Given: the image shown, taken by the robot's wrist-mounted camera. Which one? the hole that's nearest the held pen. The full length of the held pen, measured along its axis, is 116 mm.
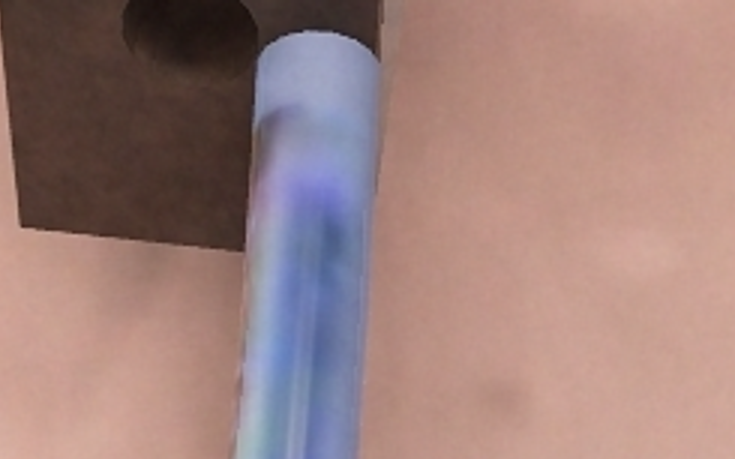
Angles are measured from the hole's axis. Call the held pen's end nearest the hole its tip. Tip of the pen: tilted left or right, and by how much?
Left by 6°
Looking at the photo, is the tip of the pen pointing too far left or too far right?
It's pointing too far left.
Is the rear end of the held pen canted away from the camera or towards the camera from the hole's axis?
away
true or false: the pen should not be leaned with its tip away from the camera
false
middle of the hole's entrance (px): [190, 33]
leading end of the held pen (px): [318, 69]
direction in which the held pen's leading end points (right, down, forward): [0.04, -0.94, 0.35]
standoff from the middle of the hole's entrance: 1.2 mm
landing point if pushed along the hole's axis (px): [321, 56]
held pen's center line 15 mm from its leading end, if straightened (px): [288, 244]
